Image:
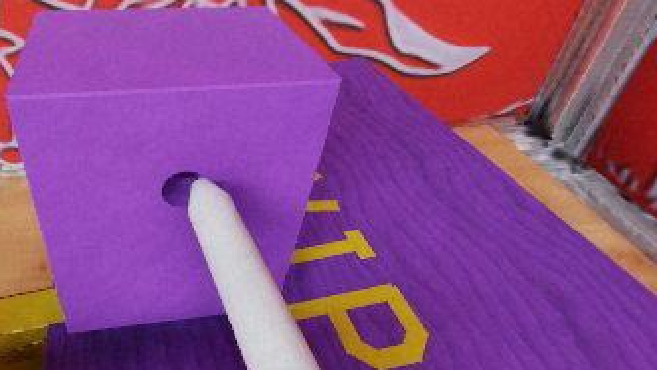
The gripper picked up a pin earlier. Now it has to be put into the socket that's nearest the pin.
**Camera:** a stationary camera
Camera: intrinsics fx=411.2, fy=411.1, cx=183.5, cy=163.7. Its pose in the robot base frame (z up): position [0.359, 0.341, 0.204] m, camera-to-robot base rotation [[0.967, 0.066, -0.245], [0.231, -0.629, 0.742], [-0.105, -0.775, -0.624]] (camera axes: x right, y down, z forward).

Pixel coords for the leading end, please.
(200, 185)
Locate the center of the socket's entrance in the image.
(184, 189)
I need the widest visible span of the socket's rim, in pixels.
47
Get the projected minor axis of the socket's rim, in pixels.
34
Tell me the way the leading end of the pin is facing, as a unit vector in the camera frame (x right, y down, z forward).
[-0.26, -0.61, 0.75]
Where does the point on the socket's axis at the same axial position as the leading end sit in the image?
(189, 206)
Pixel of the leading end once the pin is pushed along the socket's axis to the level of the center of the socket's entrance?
(195, 168)
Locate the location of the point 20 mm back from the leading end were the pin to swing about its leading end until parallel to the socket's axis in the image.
(225, 272)
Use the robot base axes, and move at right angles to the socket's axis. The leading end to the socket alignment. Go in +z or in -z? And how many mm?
5.0 mm -z
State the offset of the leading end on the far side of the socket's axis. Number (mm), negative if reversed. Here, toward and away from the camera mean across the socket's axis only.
-4.7
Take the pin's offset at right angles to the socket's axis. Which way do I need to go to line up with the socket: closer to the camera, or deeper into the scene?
Deeper into the scene.
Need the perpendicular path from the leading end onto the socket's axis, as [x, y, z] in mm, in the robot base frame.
[-2.4, -1.0, -5.0]
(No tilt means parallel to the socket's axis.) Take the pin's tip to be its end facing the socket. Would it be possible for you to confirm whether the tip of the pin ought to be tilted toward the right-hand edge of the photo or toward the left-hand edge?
It ought to be tilted toward the right-hand edge.
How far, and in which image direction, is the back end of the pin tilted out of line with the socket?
5.7° to the right
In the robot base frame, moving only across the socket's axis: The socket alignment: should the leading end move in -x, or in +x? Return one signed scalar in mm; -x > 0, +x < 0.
2.4
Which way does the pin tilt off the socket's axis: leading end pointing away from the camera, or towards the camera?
Towards
